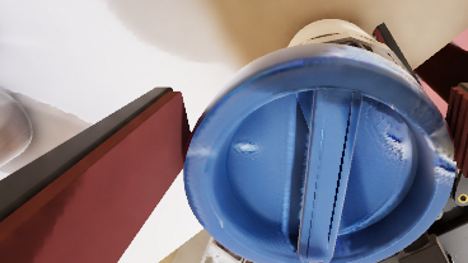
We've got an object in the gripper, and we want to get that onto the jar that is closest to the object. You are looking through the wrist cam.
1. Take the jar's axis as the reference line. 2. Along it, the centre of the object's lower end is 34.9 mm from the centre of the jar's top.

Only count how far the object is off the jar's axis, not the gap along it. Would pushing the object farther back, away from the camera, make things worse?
No
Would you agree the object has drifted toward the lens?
Yes
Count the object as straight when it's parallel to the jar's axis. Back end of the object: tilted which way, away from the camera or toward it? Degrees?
Away from the camera, 3°
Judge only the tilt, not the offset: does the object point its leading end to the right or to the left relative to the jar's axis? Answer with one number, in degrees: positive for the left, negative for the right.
-1
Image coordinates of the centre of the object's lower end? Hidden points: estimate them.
[324, 158]
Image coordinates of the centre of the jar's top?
[343, 118]
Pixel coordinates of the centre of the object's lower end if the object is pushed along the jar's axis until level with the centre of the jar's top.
[322, 117]
